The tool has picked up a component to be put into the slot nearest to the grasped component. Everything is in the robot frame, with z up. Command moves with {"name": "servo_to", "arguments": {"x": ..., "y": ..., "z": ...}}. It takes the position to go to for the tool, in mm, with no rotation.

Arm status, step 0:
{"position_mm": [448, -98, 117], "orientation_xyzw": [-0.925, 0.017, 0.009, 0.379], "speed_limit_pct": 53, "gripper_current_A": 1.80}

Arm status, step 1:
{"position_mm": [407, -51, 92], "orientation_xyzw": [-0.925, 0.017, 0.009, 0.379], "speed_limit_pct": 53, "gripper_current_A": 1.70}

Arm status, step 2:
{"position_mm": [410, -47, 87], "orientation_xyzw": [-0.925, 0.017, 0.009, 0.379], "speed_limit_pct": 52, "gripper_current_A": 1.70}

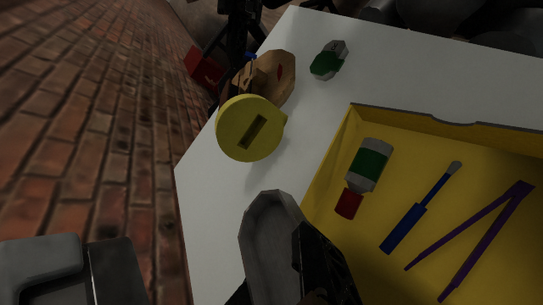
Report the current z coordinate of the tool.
87
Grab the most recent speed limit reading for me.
52%
